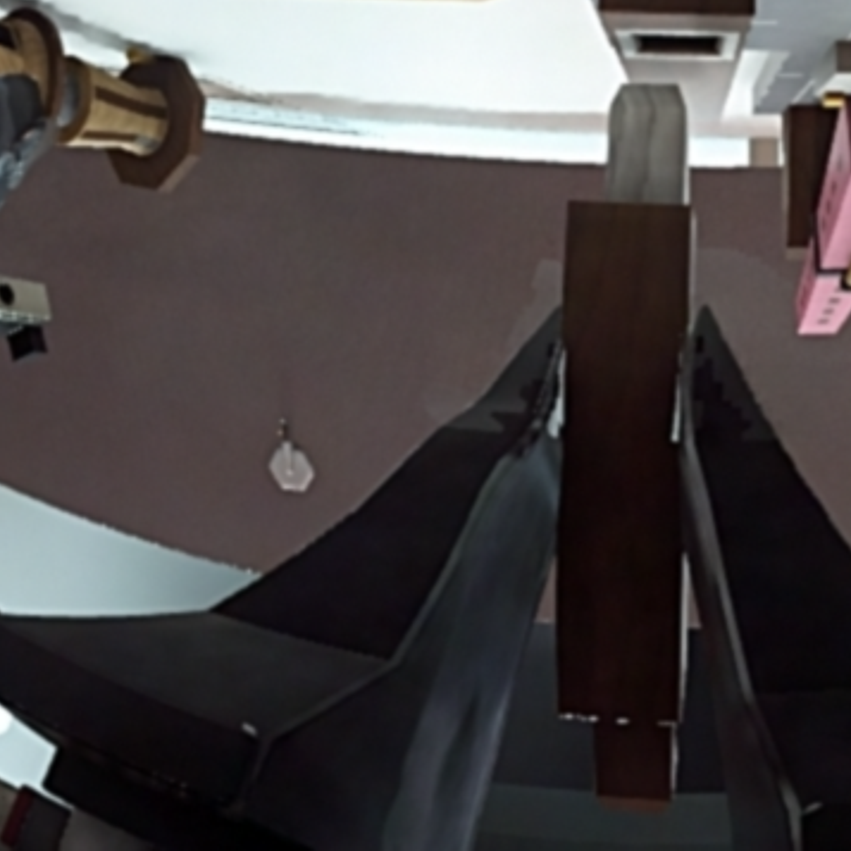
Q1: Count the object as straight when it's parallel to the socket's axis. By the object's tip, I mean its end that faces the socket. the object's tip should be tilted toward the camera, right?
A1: yes

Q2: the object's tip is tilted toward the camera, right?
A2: no

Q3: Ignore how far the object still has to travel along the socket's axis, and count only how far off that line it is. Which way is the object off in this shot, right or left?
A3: It's off to the left.
